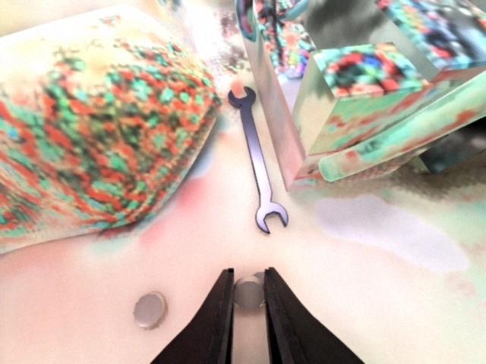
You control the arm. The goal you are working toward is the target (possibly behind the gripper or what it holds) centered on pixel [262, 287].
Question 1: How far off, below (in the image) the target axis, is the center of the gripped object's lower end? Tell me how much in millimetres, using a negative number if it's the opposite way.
1
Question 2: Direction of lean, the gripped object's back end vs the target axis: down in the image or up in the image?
down
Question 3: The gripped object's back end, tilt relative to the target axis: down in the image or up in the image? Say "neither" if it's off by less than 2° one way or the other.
down
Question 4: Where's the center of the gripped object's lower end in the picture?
[249, 289]
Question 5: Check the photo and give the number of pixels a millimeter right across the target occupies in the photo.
1.9
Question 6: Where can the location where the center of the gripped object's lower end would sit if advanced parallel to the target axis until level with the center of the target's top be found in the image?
[248, 288]
